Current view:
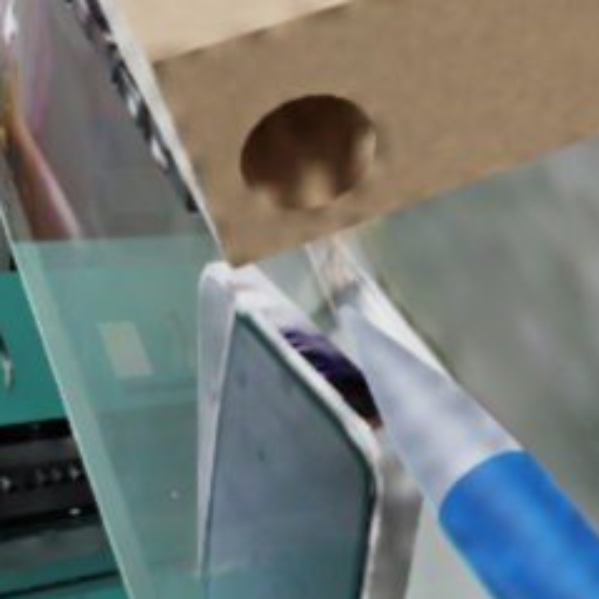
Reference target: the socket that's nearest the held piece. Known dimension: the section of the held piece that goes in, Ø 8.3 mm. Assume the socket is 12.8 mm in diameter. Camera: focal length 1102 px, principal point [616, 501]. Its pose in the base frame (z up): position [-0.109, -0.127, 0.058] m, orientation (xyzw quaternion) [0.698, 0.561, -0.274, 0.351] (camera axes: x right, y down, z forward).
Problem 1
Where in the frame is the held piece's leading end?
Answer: [344, 310]

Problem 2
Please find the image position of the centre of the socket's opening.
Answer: [309, 154]

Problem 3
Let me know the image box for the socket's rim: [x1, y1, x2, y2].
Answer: [239, 94, 376, 210]

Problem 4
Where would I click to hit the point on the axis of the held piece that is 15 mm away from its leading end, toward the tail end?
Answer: [439, 431]

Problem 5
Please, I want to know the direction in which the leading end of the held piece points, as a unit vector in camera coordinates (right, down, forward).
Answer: [-0.58, -0.67, 0.46]

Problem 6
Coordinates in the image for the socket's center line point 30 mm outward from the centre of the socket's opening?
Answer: [450, 395]

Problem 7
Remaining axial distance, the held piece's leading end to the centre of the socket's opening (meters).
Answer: 0.0215 m

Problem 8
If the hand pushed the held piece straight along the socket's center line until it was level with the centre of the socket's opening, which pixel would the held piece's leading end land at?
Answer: [247, 136]

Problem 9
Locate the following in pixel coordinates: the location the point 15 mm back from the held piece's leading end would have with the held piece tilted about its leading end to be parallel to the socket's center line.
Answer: [423, 453]

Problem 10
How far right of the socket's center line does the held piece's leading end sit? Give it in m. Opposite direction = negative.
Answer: -0.0040

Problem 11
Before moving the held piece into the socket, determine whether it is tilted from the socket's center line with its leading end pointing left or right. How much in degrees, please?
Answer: 7 degrees left

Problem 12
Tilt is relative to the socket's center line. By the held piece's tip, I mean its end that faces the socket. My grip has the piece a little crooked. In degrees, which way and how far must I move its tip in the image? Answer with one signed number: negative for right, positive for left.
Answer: -7°

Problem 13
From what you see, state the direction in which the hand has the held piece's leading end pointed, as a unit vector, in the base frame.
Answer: [-0.78, -0.63, 0.05]

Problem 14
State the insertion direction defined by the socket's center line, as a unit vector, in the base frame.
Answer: [-0.86, -0.51, 0.00]

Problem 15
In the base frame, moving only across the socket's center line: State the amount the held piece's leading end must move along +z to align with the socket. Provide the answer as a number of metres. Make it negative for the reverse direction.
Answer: -0.0061

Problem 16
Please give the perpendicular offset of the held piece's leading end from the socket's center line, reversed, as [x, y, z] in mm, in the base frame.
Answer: [1.0, -1.6, -6.1]

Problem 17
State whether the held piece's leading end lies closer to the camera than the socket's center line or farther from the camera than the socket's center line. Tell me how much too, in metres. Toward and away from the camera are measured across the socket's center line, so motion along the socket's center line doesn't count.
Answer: 0.0050 m closer

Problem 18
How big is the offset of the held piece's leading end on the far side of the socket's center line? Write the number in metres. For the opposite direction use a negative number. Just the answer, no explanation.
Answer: -0.0050

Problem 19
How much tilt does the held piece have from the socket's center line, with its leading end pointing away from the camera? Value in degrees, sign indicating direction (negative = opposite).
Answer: 5

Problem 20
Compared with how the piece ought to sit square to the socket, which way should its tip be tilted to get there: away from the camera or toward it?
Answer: Toward it
